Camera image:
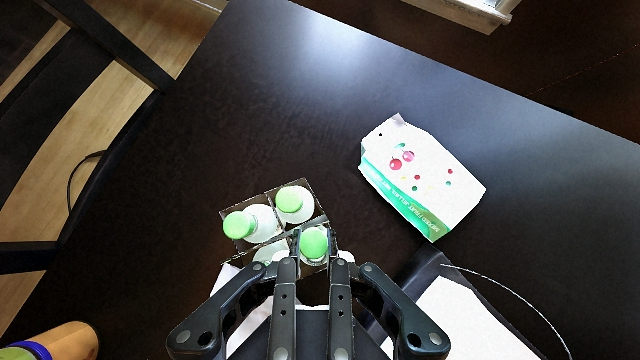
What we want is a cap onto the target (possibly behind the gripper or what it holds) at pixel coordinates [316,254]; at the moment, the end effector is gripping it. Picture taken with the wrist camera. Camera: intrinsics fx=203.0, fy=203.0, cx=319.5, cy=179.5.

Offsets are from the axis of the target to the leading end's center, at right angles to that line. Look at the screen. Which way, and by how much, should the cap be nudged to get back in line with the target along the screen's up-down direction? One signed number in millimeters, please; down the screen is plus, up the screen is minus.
+12 mm

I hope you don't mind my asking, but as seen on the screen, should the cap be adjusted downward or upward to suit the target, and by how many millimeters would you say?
Downward, 12 mm

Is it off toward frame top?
Yes

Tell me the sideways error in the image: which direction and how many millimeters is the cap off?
Left, 2 mm
